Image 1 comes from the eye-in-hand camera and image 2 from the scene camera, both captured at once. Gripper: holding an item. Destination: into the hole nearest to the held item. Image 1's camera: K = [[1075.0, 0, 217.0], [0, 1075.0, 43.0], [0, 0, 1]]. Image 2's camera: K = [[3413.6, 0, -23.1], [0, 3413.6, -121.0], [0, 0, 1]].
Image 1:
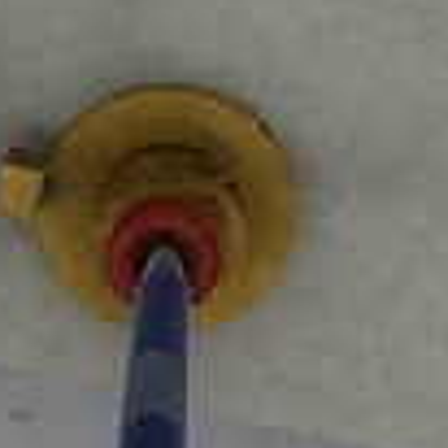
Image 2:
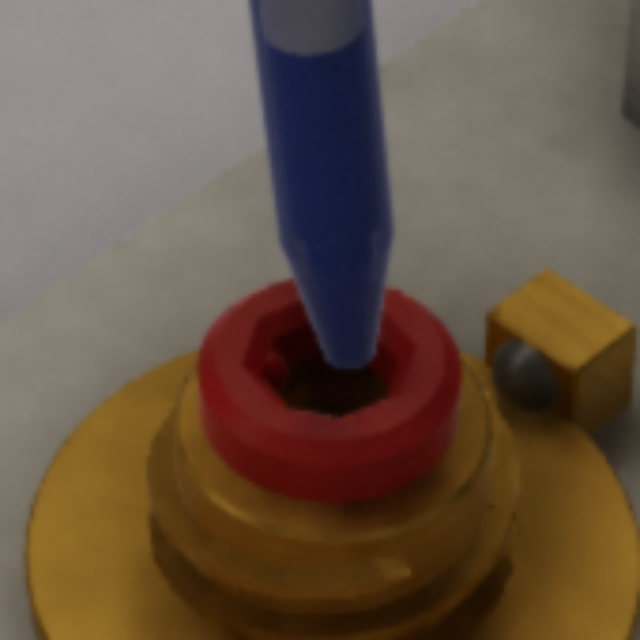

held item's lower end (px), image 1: (165, 256)
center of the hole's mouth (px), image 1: (162, 263)
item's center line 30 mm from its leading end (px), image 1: (156, 382)
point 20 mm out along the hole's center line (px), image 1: (156, 328)
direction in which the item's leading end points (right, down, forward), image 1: [-0.01, -0.33, 0.95]
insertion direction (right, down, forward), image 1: [-0.01, -0.22, 0.97]
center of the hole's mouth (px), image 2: (329, 355)
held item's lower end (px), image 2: (350, 354)
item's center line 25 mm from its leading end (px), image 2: (317, 60)
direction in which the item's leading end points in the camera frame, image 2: [0.14, 0.82, 0.55]
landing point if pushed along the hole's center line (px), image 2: (350, 371)
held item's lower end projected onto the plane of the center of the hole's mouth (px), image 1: (165, 251)
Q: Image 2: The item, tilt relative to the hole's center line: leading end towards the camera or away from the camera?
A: towards
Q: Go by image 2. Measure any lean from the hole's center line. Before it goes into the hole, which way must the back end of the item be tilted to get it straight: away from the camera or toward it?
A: The back end must be tilted 3° toward the camera.
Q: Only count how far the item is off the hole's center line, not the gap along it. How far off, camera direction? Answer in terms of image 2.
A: 1.5 mm too close to the camera.
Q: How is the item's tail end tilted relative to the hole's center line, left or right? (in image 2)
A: left
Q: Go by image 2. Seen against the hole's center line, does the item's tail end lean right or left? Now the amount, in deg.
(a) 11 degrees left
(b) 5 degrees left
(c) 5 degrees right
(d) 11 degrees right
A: b
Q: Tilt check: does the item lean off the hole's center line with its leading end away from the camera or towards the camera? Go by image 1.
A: towards
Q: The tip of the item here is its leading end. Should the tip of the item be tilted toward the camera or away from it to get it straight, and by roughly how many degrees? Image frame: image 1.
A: Away from the camera, 6°
